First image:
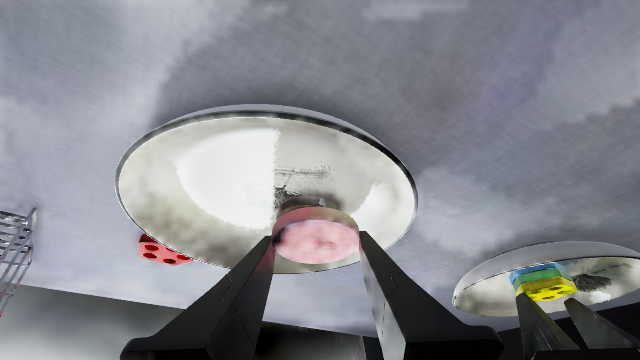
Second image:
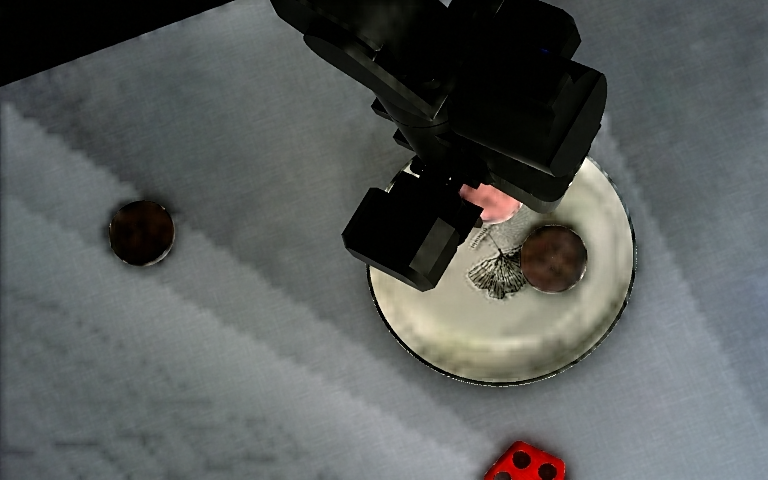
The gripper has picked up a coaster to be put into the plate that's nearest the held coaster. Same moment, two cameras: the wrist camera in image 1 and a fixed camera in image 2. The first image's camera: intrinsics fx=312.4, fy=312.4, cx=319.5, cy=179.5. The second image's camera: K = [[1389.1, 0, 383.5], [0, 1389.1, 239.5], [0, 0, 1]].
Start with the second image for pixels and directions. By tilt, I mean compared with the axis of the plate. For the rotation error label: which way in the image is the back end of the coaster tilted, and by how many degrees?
Left, 3°
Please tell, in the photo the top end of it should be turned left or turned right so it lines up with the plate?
right
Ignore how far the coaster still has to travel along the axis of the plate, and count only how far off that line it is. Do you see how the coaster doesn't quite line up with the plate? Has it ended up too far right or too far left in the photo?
It's ended up too far left.
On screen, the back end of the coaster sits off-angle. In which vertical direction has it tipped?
Up
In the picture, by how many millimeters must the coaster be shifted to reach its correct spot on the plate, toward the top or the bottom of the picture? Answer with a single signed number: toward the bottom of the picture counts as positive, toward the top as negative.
+36.7 mm
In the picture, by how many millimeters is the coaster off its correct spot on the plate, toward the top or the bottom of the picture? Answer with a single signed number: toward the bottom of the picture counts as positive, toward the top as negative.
-36.7 mm
